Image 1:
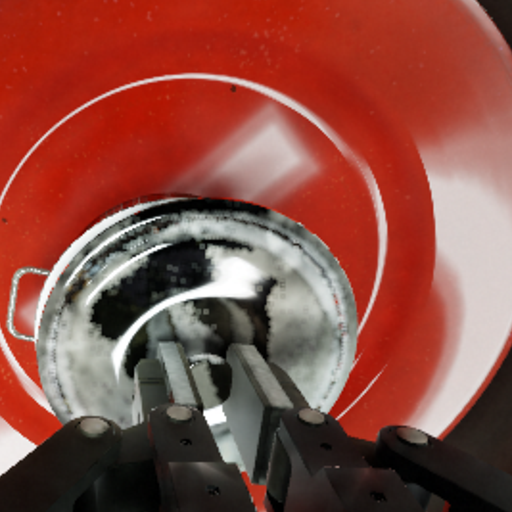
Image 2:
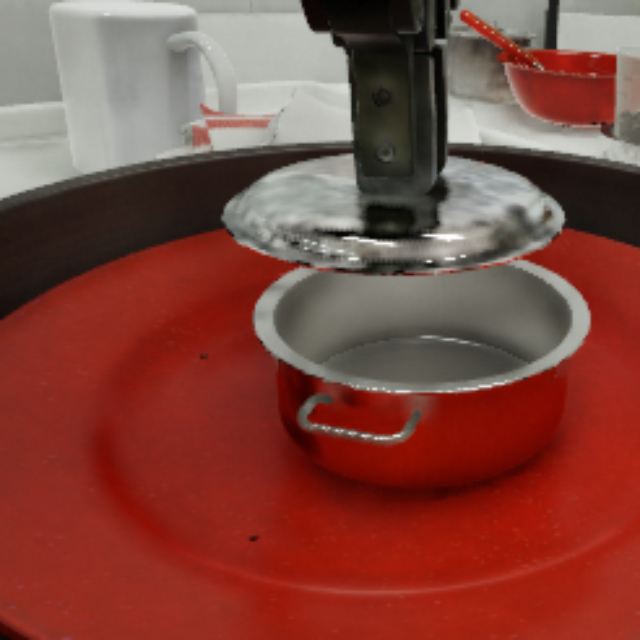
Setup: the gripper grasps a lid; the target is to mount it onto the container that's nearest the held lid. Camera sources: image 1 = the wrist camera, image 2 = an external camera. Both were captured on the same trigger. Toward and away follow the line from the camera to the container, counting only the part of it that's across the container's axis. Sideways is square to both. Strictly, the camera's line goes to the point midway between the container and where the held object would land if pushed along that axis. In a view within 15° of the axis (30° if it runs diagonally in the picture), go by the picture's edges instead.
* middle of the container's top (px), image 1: (173, 336)
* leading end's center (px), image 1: (194, 354)
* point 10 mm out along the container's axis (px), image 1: (177, 349)
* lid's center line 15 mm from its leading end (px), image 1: (203, 379)
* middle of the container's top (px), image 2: (426, 304)
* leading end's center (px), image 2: (400, 210)
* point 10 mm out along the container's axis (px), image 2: (427, 274)
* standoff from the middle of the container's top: 28.8 mm
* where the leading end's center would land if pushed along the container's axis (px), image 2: (400, 299)
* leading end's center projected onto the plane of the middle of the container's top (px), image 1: (180, 315)
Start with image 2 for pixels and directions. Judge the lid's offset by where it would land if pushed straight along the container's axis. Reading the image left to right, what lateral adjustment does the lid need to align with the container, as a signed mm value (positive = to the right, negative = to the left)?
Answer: +8.1 mm
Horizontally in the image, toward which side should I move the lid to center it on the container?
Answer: The right.
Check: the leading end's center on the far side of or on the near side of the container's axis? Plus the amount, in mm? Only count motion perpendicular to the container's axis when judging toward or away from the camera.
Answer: far side, 3.3 mm
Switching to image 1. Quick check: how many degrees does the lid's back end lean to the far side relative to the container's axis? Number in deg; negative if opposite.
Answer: 0
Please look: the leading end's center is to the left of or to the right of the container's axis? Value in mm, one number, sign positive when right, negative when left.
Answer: +4.7
